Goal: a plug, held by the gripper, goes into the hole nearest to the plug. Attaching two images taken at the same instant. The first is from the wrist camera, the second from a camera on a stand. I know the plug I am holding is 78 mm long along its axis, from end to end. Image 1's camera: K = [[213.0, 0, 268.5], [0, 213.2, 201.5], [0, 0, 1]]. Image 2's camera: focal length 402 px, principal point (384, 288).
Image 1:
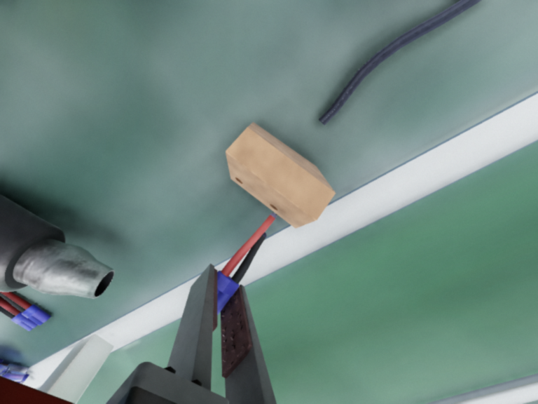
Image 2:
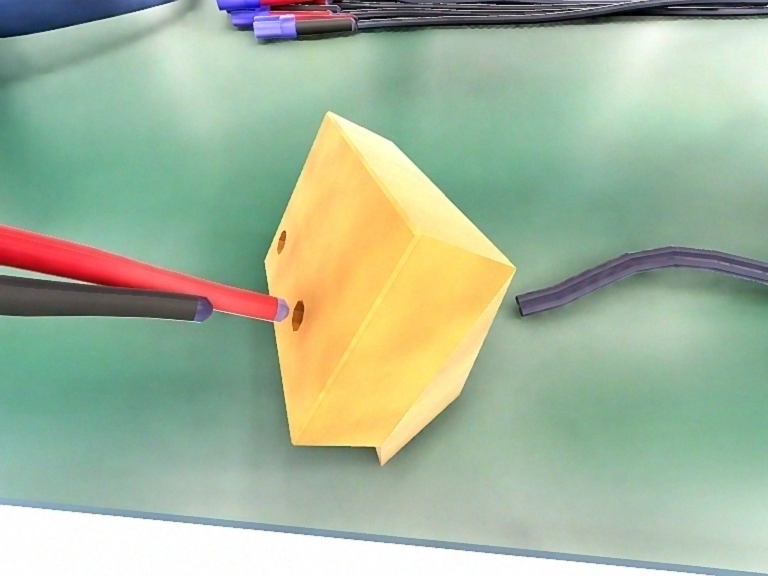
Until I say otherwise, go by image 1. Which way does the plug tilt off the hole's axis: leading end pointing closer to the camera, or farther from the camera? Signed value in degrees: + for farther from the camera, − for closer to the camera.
-1

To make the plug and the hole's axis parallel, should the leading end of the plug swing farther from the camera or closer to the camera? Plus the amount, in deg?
Farther, 1°

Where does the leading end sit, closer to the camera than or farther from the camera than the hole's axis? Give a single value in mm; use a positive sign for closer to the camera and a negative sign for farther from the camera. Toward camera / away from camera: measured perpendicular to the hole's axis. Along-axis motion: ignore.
3

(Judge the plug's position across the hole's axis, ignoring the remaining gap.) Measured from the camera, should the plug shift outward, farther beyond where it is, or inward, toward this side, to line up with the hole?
Outward

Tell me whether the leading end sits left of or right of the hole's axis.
Right

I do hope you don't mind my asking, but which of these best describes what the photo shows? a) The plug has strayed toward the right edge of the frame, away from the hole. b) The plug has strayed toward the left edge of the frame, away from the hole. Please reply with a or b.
a

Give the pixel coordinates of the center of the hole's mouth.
(273, 207)

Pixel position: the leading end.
(275, 213)

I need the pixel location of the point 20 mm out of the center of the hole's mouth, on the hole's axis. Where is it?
(257, 228)

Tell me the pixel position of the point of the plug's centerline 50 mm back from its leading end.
(231, 271)

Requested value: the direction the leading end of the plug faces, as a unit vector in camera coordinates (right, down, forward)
[0.59, -0.78, 0.21]

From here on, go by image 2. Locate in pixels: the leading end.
(288, 311)

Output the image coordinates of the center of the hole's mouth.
(297, 315)

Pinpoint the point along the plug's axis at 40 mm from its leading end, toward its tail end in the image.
(52, 271)

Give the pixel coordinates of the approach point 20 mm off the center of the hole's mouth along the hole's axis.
(205, 297)

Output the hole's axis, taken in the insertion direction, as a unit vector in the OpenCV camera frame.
[0.83, 0.22, 0.51]

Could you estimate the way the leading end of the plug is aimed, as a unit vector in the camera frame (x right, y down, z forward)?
[0.84, 0.19, 0.51]

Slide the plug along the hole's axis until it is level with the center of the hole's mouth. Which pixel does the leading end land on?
(305, 315)

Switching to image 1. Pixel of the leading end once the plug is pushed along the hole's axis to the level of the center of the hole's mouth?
(278, 209)

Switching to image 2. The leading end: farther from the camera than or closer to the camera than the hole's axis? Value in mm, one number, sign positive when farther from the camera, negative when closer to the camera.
-5

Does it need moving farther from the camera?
Yes.
